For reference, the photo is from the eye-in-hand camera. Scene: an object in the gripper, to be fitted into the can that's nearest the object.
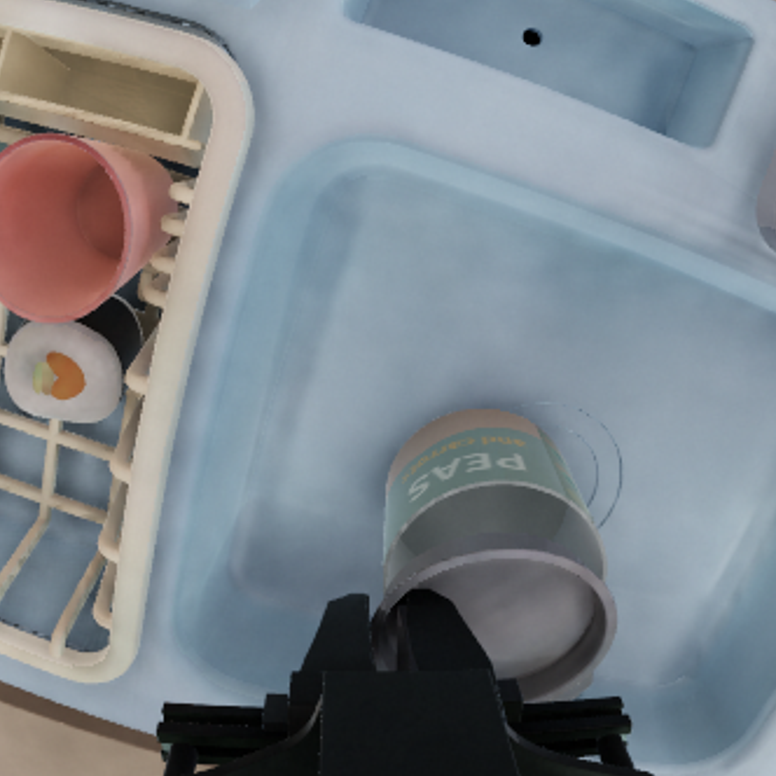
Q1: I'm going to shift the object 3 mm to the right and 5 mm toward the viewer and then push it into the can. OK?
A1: Not yet. Tilt the object's rear end 11.2° toward the viewer, pivoting on its leading end. Then make that move, and push it straight in.
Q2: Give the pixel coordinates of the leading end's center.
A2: [489, 613]
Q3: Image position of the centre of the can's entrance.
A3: [496, 582]
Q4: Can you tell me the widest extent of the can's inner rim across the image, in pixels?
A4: 218
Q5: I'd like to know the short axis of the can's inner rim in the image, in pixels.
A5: 179
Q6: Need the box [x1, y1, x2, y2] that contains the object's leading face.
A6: [380, 531, 595, 679]
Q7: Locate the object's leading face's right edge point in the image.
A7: [596, 592]
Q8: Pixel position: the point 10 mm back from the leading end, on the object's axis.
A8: [494, 640]
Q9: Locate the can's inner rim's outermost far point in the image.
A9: [511, 664]
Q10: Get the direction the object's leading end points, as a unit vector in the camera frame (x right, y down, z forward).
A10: [-0.13, -0.51, 0.85]
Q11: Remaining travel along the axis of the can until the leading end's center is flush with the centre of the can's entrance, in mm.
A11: 7 mm
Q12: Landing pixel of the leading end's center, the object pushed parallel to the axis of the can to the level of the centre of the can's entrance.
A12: [487, 599]
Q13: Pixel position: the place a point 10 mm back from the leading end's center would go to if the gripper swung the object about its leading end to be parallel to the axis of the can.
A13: [493, 635]
